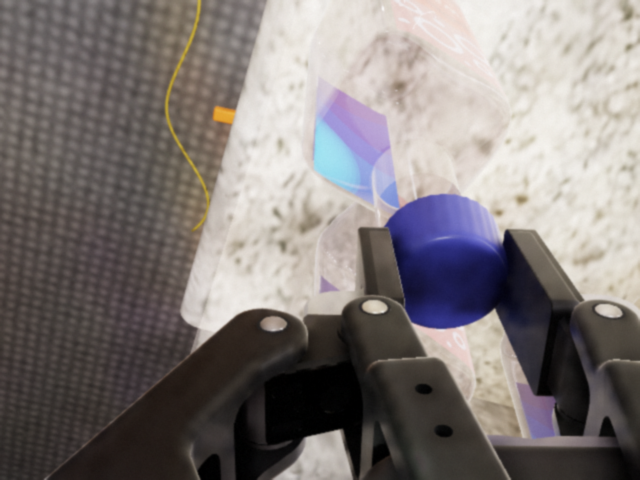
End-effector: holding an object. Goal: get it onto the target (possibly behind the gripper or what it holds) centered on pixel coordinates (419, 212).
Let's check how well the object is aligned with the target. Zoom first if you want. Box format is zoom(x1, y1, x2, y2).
zoom(320, 80, 600, 360)
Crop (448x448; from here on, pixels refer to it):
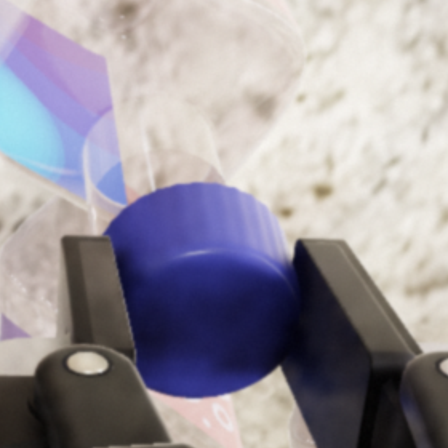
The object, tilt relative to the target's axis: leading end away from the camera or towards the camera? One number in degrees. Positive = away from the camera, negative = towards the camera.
-2
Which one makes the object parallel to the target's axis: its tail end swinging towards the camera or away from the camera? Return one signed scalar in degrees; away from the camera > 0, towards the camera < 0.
-2
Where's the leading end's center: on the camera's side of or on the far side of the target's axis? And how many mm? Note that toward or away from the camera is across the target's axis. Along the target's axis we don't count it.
Camera's side, 4.3 mm
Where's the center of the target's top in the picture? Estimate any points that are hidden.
(159, 211)
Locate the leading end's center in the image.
(190, 263)
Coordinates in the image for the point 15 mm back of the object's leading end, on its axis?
(202, 322)
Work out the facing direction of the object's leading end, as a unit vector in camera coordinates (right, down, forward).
[0.01, -0.59, 0.81]
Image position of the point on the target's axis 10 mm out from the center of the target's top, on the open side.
(165, 242)
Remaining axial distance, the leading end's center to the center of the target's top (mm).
23.8 mm
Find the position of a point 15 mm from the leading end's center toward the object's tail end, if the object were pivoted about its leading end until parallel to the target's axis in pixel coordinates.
(202, 320)
